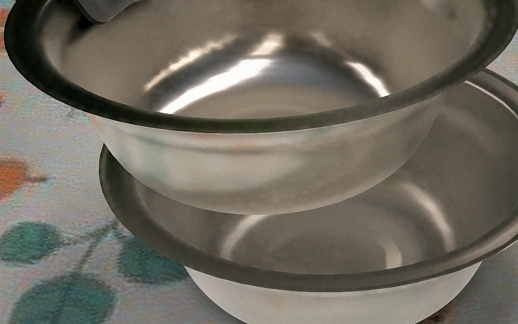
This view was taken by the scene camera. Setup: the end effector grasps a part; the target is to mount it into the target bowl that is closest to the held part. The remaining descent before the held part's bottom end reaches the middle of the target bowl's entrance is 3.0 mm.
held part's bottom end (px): (268, 143)
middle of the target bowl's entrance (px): (329, 143)
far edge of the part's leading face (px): (268, 84)
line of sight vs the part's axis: 58°
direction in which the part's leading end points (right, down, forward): [0.05, 0.84, 0.55]
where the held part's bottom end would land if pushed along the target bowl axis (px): (268, 152)
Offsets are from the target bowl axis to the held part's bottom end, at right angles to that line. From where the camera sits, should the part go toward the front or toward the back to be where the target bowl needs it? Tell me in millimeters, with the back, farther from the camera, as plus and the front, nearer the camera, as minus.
+4 mm
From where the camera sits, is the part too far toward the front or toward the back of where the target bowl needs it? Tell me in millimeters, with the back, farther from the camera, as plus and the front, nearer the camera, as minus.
-4 mm
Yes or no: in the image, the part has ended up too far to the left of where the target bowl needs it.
Yes
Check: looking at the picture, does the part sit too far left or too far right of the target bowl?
Too far left
